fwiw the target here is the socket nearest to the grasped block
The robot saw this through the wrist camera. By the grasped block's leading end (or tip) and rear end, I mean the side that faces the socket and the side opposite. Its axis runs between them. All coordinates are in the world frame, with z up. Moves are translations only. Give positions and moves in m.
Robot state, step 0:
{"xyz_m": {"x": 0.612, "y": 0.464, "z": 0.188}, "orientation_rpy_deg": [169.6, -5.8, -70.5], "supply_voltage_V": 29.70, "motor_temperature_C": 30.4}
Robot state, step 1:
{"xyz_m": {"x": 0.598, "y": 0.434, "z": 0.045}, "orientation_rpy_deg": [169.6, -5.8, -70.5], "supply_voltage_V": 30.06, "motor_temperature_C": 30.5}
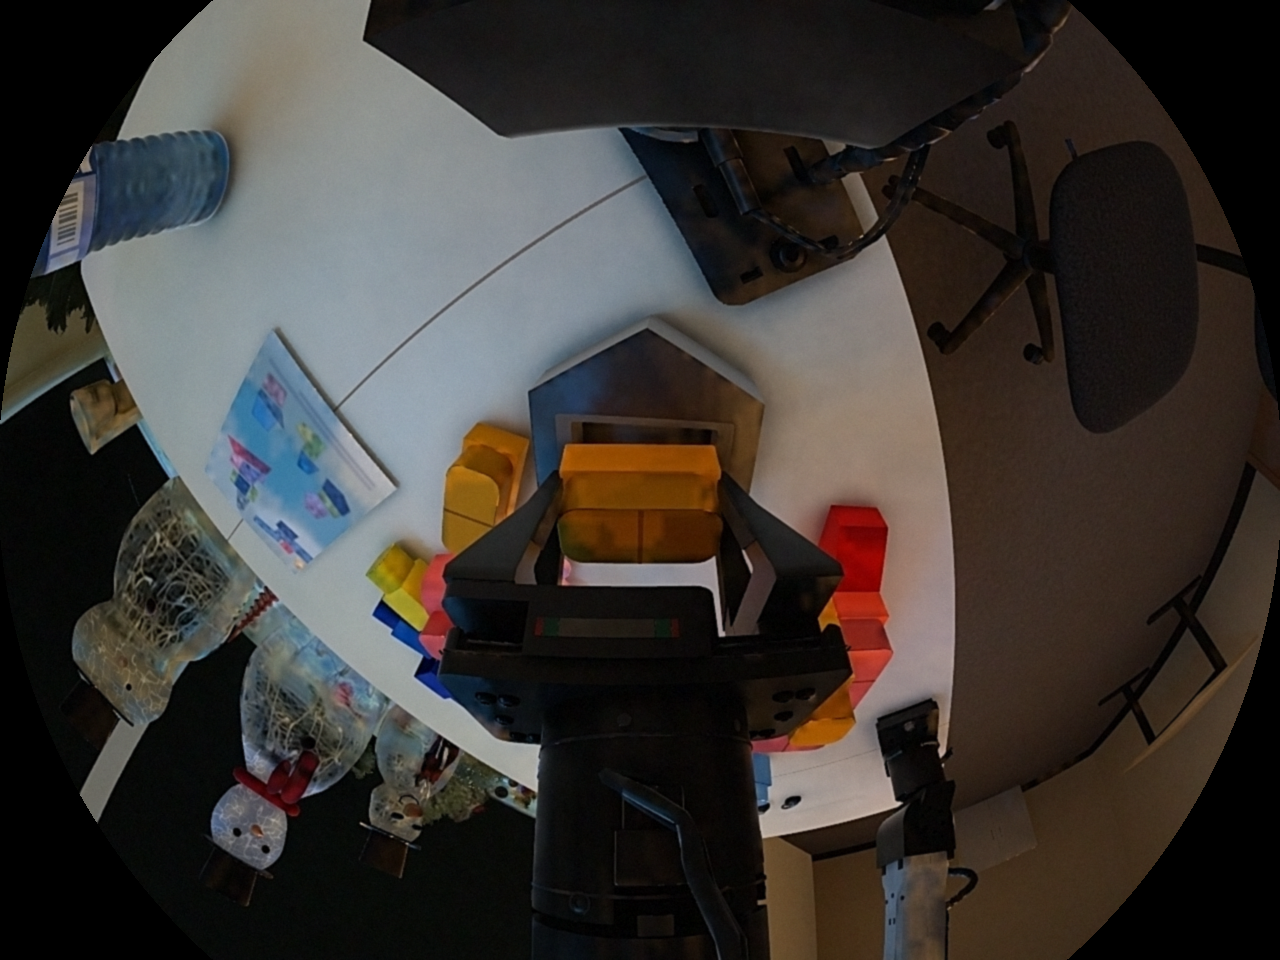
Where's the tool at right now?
{"x": 0.598, "y": 0.434, "z": 0.045}
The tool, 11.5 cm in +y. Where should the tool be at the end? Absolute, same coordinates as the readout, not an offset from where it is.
{"x": 0.598, "y": 0.549, "z": 0.045}
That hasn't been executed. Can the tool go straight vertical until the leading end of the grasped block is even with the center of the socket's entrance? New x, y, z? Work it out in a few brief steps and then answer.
Now at {"x": 0.598, "y": 0.434, "z": 0.045}
Move by {"x": 0.000, "y": 0.000, "z": -0.007}
x: 0.598 + 0.000 = 0.598
y: 0.434 + 0.000 = 0.434
z: 0.045 - 0.007 = 0.038
Final answer: {"x": 0.598, "y": 0.434, "z": 0.038}
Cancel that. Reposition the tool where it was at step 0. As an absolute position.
{"x": 0.612, "y": 0.464, "z": 0.188}
